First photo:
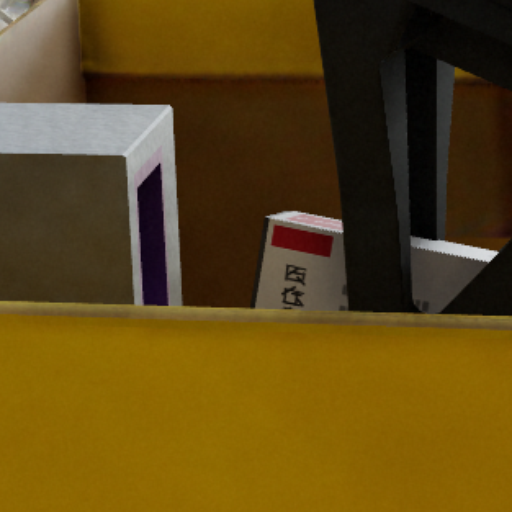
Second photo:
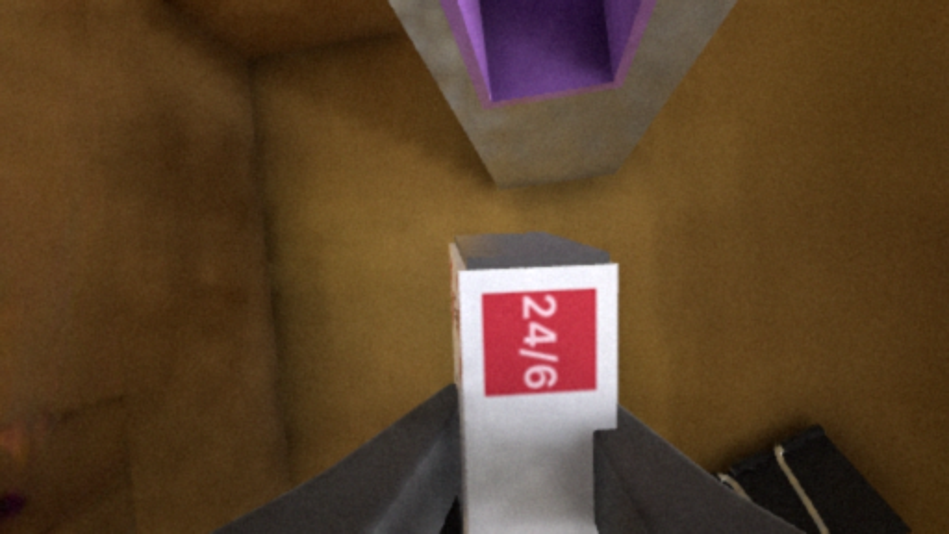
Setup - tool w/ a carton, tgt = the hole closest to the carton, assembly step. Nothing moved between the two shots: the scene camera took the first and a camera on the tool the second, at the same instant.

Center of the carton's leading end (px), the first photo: (262, 295)
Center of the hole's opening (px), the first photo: (153, 259)
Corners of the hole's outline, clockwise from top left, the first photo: (160, 161), (169, 328), (146, 359), (136, 188)
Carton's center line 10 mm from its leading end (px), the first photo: (318, 306)
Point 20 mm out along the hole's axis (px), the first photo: (266, 262)
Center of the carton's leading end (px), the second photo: (514, 241)
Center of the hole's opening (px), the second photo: (552, 44)
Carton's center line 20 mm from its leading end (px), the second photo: (518, 405)
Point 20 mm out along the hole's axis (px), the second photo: (575, 226)
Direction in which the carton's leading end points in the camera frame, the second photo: [-0.03, -0.99, -0.13]
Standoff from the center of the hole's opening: 20.6 mm
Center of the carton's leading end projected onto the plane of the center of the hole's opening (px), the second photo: (493, 68)
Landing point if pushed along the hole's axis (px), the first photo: (144, 291)
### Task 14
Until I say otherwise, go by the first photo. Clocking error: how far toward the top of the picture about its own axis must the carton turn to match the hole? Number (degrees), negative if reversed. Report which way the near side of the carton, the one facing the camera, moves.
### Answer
-11.7
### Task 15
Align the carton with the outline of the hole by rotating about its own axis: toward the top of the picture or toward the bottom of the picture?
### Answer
Down
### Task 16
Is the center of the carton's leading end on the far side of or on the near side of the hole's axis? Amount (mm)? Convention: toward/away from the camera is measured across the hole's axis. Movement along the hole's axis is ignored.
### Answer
5.4 mm to the near side
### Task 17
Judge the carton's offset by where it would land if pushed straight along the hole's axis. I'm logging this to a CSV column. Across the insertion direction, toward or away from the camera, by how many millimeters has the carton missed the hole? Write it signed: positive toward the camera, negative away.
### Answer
5.4
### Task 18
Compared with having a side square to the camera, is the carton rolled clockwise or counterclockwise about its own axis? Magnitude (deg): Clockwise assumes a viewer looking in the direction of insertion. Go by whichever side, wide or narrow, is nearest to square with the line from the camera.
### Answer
9.2° counterclockwise
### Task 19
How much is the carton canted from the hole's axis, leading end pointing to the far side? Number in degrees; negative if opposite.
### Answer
3.3
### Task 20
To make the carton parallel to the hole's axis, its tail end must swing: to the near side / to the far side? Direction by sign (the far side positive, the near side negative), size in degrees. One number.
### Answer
3.3
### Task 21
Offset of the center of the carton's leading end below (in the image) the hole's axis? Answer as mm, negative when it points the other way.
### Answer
5.5
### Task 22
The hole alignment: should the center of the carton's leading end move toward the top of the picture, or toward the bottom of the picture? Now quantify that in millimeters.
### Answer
5.5 mm up
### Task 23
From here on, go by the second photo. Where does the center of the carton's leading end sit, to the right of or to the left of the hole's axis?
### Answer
Left
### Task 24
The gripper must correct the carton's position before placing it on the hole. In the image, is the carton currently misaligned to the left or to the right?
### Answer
To the left
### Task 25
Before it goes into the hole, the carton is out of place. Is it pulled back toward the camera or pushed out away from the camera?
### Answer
Pushed out
